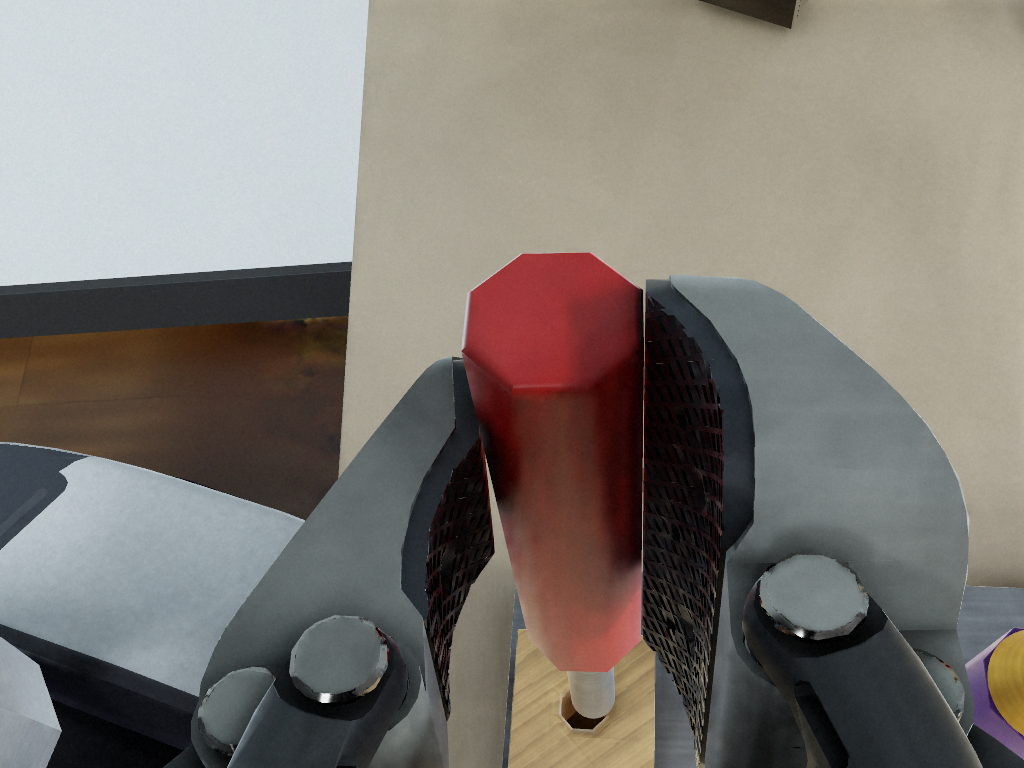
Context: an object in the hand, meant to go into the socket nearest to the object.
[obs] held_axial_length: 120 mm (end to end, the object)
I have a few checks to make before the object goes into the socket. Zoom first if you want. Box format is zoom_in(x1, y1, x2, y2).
zoom_in(540, 618, 690, 768)
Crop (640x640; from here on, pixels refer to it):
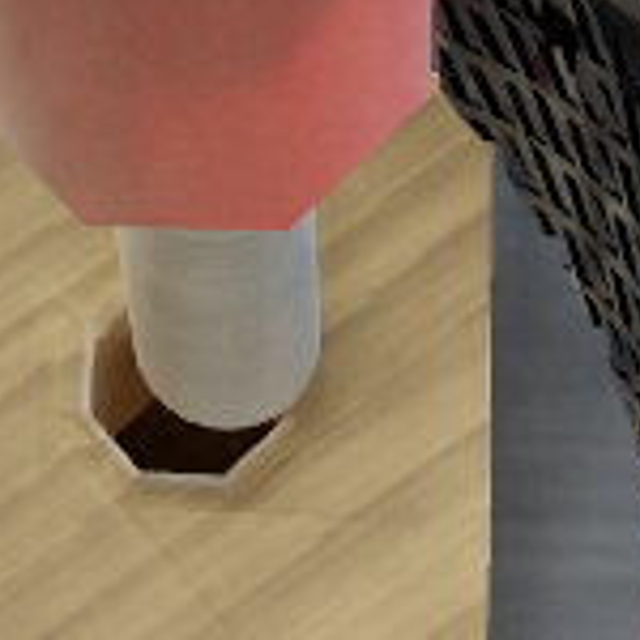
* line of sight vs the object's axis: 18°
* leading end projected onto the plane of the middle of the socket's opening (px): [234, 411]
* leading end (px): [227, 339]
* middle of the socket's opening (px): [184, 362]
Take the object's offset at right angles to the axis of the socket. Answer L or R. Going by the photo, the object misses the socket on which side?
R
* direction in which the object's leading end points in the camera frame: [0.10, 0.57, 0.82]
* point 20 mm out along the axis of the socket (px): [171, 276]
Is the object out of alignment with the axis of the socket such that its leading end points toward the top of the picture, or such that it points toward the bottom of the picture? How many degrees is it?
down, 7°
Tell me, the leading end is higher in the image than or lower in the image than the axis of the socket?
lower
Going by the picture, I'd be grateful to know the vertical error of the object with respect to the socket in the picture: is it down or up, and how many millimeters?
Down, 2 mm
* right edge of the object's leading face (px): [320, 337]
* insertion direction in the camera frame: [0.09, 0.47, 0.88]
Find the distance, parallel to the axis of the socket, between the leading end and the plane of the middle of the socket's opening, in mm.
Can't tell exactly from nearly end-on: about 0 to 24 mm. A look from the side would help.
